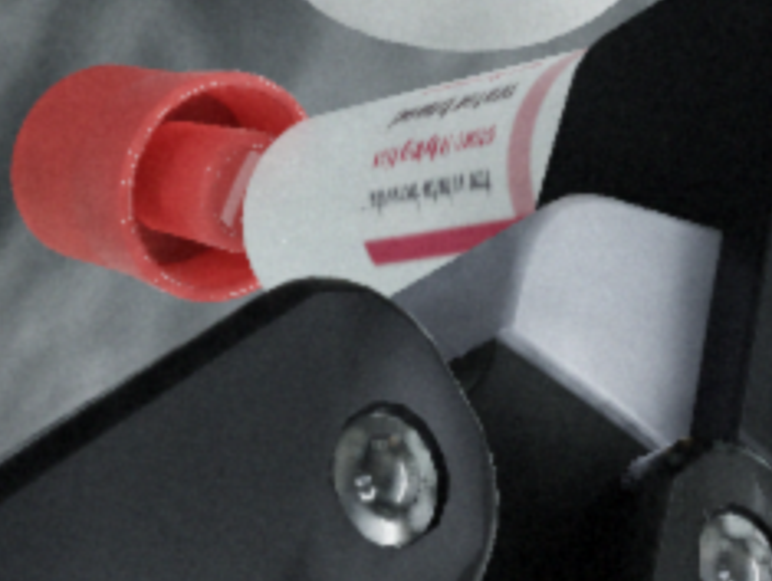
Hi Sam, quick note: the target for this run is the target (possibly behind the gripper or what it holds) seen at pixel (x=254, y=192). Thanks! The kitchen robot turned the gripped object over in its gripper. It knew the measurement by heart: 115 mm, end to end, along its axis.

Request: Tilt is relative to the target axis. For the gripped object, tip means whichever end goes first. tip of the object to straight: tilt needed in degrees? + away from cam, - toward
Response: -5°
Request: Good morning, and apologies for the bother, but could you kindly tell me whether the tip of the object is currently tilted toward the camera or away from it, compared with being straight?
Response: Away
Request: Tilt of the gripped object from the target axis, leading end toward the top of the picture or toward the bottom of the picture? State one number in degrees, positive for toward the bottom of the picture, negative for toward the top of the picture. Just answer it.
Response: 10
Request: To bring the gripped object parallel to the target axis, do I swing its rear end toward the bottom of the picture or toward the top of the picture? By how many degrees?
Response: down, 10 degrees
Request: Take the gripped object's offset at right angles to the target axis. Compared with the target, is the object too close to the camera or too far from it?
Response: Too far
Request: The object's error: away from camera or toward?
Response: Away from the camera.
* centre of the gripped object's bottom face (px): [334, 219]
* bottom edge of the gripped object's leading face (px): [317, 326]
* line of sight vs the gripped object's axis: 29 degrees
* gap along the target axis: 4 mm
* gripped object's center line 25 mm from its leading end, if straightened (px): [512, 257]
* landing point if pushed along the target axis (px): [309, 214]
